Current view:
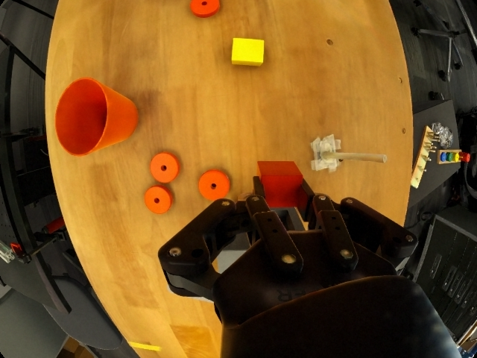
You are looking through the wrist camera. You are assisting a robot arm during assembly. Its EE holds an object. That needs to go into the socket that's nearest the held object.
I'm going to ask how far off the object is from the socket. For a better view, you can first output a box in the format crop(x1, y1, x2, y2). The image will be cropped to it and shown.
crop(200, 100, 340, 240)
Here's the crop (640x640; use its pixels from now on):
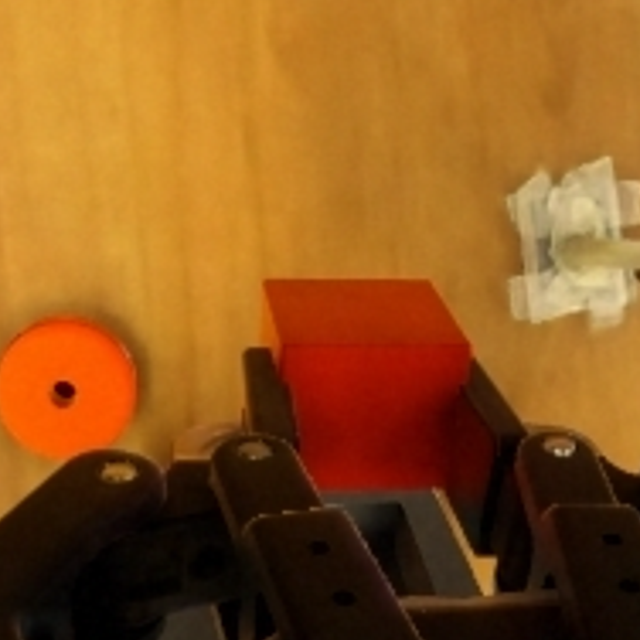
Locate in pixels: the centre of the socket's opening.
[339, 550]
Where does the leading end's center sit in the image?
[351, 446]
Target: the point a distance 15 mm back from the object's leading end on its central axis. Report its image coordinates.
[357, 375]
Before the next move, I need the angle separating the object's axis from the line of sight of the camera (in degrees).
60
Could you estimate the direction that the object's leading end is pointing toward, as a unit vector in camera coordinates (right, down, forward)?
[0.01, 0.91, 0.42]
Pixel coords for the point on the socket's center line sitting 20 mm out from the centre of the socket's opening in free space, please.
[348, 472]
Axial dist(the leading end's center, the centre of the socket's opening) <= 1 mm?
No
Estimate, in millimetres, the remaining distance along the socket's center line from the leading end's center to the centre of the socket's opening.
32.3 mm
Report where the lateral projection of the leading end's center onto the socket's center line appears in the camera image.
[353, 420]
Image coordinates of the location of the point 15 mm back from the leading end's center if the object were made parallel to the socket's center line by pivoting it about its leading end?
[357, 375]
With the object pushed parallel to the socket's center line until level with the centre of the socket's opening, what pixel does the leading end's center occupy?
[336, 578]
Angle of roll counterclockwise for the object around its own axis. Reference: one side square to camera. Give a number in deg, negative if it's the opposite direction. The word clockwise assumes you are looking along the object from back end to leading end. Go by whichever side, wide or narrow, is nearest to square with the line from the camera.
12
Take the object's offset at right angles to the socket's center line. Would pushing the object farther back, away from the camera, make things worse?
No
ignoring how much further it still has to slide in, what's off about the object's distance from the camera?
it's too close
